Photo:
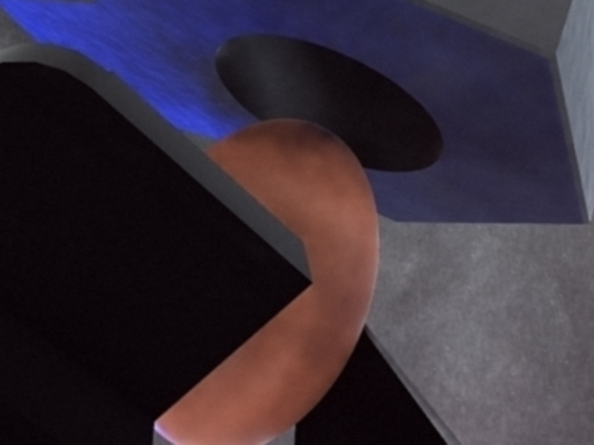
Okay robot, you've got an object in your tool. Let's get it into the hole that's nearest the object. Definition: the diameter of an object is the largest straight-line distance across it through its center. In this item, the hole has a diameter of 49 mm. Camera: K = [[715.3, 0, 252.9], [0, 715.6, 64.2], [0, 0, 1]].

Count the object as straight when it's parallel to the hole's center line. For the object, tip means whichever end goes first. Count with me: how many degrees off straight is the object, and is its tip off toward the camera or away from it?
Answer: 3.8 degrees, toward the camera.
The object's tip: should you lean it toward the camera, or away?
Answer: away
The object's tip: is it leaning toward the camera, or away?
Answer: toward
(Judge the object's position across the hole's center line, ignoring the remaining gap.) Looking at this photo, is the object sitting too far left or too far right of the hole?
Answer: It's sitting too far right.
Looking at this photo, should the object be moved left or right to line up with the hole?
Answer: It should be moved left.
